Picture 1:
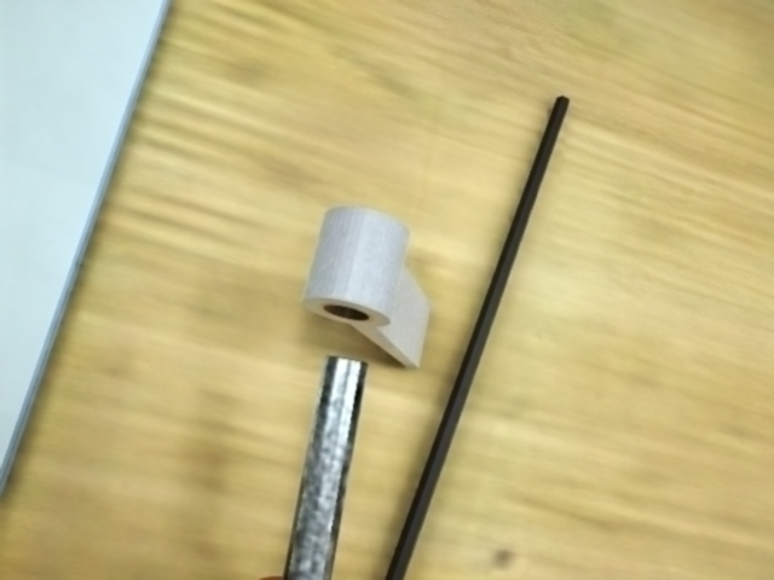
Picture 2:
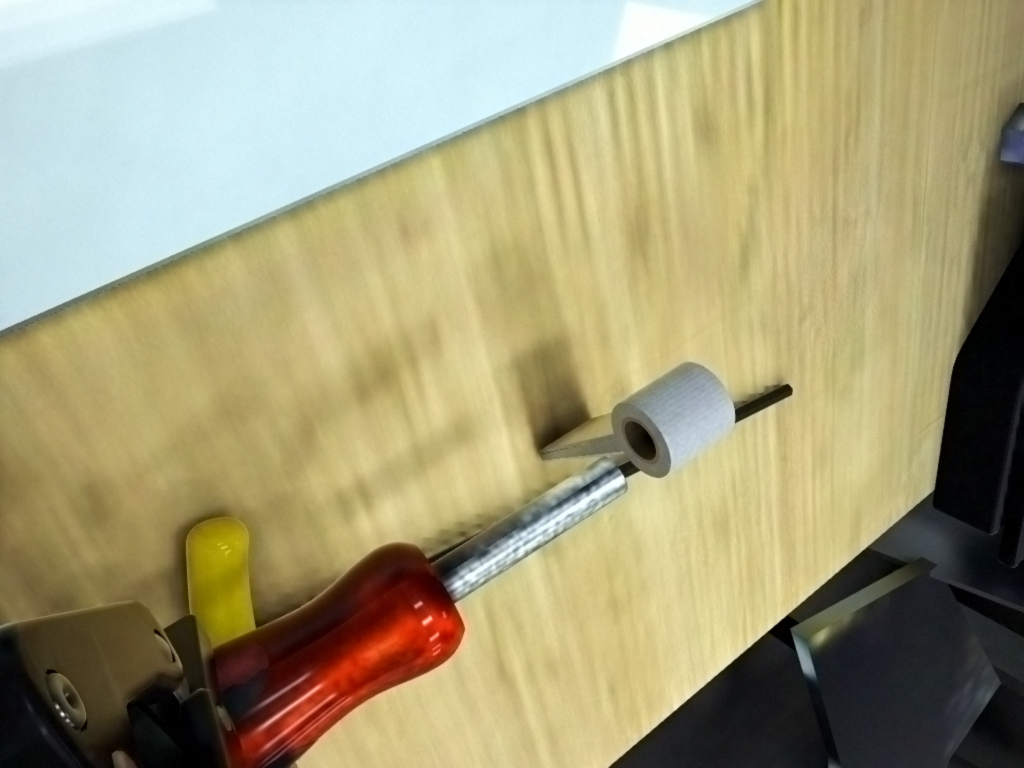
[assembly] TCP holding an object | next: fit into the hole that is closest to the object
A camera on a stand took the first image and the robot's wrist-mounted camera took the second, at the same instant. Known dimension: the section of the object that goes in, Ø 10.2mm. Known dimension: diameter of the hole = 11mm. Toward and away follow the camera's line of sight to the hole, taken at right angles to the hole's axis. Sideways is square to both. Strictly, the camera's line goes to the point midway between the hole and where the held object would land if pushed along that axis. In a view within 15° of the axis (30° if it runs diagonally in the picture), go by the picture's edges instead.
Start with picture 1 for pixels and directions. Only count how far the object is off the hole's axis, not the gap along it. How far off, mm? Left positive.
-3 mm
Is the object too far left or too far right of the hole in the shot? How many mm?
Right, 3 mm
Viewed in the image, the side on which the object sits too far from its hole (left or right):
Right
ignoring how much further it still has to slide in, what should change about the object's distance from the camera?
make it farther
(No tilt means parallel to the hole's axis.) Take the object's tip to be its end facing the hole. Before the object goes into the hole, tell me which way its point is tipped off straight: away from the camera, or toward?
Toward
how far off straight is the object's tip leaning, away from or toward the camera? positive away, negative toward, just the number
-6°
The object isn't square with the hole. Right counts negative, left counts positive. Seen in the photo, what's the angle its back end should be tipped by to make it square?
3°
